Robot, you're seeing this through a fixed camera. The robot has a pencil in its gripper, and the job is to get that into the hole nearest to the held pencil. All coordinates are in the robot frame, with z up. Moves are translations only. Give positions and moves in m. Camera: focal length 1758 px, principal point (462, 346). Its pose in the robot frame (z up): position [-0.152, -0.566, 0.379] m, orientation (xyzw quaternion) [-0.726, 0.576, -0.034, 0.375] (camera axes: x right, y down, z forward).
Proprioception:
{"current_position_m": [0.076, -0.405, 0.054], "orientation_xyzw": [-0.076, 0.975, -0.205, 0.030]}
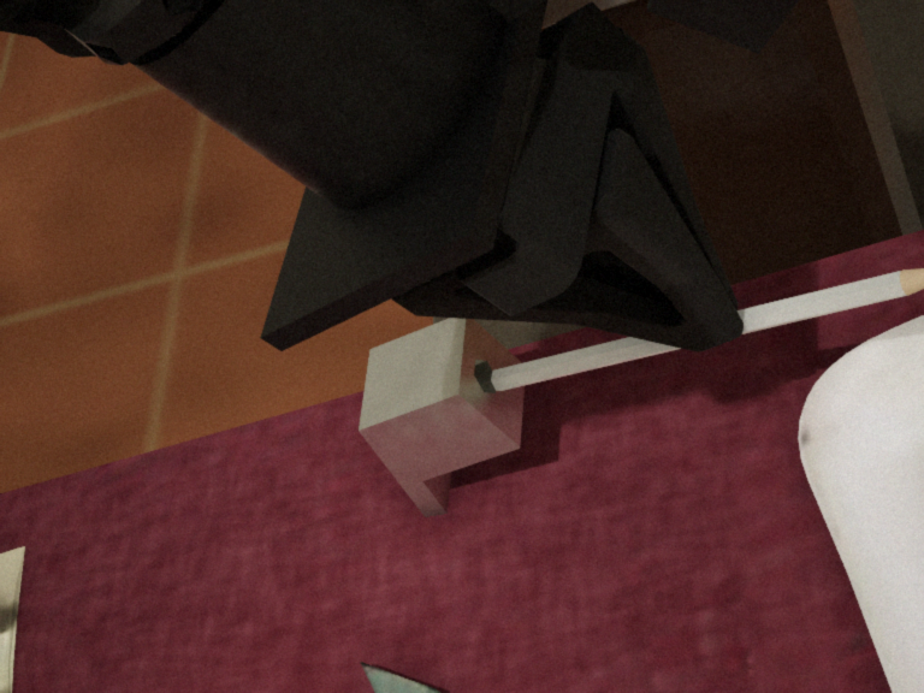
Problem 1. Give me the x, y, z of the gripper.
[0.076, -0.405, 0.054]
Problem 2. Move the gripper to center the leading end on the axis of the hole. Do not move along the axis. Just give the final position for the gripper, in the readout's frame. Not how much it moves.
[0.076, -0.404, 0.057]
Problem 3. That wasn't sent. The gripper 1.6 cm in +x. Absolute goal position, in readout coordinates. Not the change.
[0.092, -0.405, 0.054]
